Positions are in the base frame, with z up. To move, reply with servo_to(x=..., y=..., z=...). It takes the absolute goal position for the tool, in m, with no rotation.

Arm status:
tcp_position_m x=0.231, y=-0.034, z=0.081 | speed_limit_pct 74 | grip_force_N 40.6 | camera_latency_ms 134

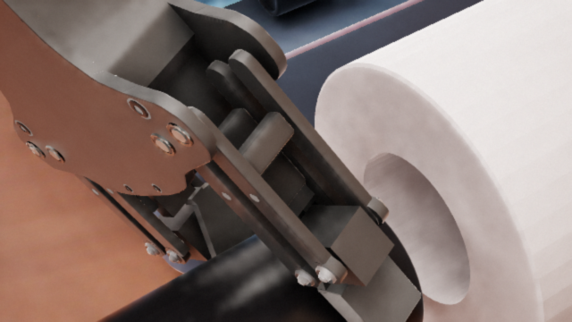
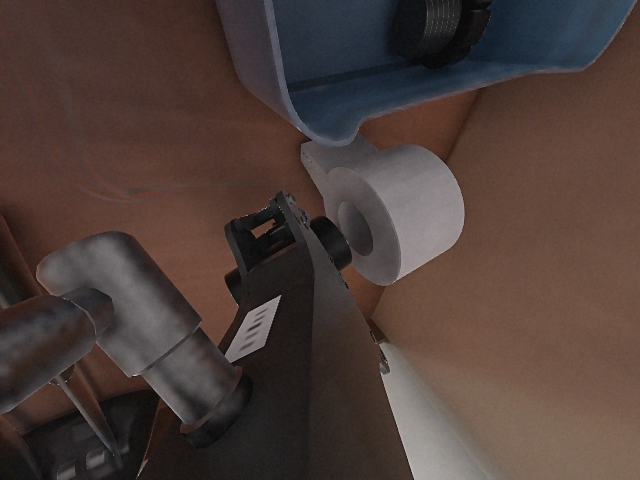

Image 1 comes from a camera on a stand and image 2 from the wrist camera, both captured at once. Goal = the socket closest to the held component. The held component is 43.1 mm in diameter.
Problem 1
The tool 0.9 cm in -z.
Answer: servo_to(x=0.231, y=-0.034, z=0.072)
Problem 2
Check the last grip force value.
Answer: 40.6 N
